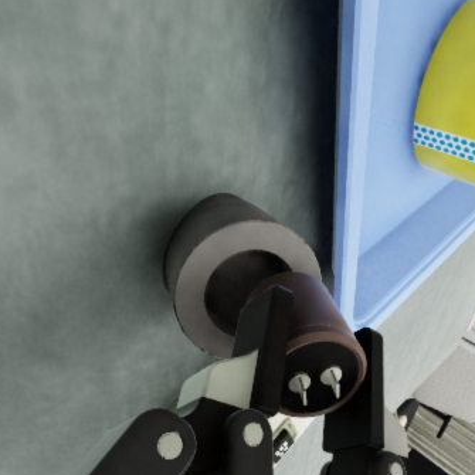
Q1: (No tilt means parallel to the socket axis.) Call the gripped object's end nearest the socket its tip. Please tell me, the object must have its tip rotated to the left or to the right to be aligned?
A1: To the left.
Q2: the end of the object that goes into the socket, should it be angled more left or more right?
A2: left
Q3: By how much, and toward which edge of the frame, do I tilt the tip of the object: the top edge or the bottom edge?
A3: 8° toward the bottom edge
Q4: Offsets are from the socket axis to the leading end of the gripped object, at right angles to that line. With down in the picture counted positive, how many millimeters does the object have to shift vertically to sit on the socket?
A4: -6.3 mm
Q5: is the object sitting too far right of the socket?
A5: yes
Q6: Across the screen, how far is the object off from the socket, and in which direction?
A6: 12.2 mm to the right
